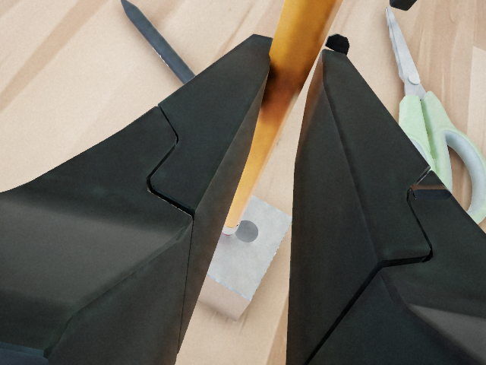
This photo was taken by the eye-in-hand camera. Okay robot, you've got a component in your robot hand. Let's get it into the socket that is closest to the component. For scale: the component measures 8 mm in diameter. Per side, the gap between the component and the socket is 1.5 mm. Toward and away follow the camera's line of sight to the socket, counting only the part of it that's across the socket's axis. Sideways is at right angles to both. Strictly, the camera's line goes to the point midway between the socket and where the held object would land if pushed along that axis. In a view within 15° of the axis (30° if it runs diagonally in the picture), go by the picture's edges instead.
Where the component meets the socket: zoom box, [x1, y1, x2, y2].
[170, 150, 270, 250]
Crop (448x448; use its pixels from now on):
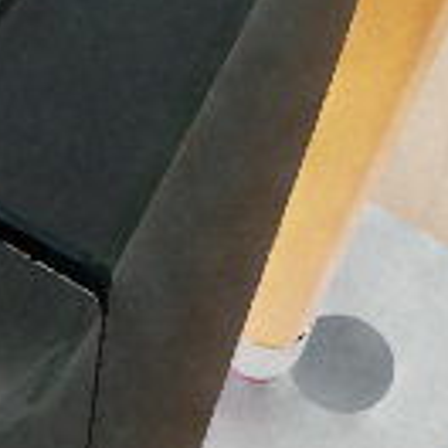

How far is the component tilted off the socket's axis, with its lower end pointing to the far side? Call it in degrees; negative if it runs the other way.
15

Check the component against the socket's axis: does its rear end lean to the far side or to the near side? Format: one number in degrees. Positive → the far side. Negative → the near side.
-15

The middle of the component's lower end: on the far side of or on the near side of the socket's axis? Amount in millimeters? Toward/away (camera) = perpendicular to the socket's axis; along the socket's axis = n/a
5 mm to the near side

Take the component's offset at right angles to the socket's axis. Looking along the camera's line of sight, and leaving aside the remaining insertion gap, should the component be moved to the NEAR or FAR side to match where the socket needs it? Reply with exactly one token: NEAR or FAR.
FAR

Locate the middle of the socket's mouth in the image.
(341, 362)

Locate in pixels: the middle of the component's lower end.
(256, 351)

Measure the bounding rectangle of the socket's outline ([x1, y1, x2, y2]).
[288, 314, 394, 412]

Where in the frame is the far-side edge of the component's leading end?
(270, 321)

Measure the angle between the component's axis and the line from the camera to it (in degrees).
13

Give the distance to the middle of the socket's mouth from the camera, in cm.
20.1 cm

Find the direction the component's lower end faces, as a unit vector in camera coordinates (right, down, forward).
[-0.11, 0.31, 0.94]

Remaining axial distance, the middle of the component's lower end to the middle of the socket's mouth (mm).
3 mm
